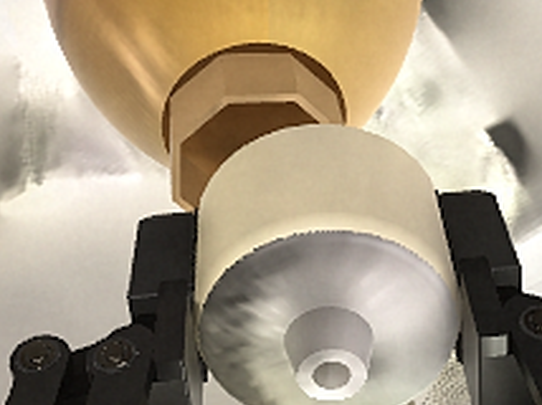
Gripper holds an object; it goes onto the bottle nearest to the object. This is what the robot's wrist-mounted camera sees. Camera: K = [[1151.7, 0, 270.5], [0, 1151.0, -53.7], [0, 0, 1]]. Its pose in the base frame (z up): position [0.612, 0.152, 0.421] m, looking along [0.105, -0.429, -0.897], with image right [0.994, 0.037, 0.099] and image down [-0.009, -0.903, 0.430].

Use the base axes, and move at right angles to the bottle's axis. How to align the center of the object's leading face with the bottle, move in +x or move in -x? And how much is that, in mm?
7 mm -x
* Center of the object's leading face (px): (318, 220)
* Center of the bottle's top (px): (259, 168)

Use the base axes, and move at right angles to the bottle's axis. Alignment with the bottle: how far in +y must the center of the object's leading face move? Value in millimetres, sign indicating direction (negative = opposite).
-4
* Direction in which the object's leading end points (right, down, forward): [-0.01, -0.43, 0.90]

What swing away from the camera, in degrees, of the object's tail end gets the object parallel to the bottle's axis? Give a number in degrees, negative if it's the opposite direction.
1

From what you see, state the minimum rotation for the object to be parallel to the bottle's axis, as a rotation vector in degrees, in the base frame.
[0, 5, 0]
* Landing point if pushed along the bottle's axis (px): (303, 147)
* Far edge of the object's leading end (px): (333, 312)

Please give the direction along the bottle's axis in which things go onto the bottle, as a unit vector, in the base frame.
[0.00, 0.00, -1.00]

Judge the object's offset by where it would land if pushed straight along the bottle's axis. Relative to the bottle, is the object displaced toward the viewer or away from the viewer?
Toward the viewer
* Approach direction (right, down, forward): [-0.10, -0.43, 0.90]

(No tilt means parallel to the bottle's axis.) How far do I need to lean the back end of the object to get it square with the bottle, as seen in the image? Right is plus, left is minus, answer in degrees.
5°

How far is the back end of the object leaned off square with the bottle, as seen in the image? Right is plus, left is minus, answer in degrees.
-5°
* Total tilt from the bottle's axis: 5°
